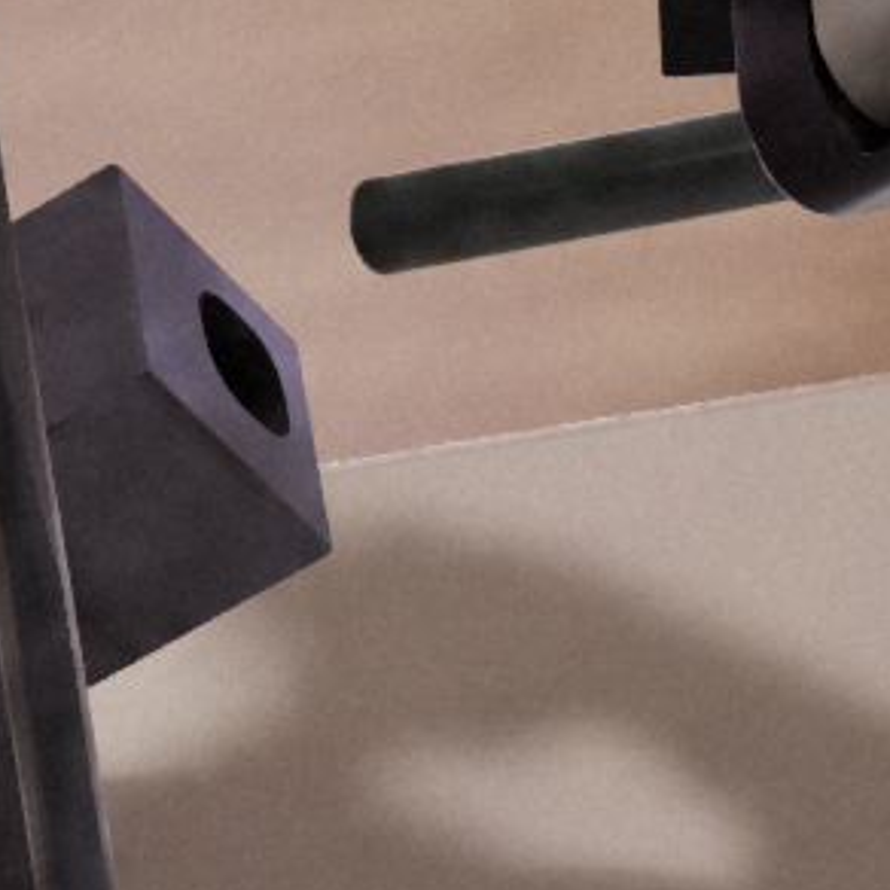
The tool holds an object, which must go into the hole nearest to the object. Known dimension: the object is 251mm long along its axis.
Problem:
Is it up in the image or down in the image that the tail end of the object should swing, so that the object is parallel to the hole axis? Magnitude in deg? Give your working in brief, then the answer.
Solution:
Leading end at (360, 230)
30 mm back along its center line: (693, 168)
If it were straight, that would be at (657, 58)
The difference has a component of 113.1 px down in the image
At about 11.98 px/mm, that's 113.1 / 11.98 = 9.4 mm
Its tail end leans asin(9.4 / 30) = 18° that way, so its leading end points up in the image
So: Up, 18°
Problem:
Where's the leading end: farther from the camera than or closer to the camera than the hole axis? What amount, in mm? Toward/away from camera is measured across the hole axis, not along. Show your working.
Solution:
Leading end at (360, 230), hole at (244, 364)
Gap along the axis ≈ 14.4 mm
Pushed straight in, it lands at (221, 310)
Its miss has a component of 6.1 px farther from the camera
Scale that way ≈ 3.74 px/mm
Offset = 6.1 / 3.74 = 1.6 mm
So: Farther, 1.6 mm
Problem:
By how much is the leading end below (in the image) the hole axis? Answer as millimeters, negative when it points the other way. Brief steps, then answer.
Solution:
Leading end at (360, 230), hole at (244, 364)
Gap along the axis ≈ 14.4 mm
Pushed straight in, it lands at (221, 310)
Its miss has a component of 57.8 px up in the image
Scale that way ≈ 11.65 px/mm
Offset = 57.8 / 11.65 = 5.0 mm
So: -5.0
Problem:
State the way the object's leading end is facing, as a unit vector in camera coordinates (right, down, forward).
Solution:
[-0.91, 0.16, 0.39]
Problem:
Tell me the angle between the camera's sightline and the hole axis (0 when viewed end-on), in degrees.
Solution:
71°
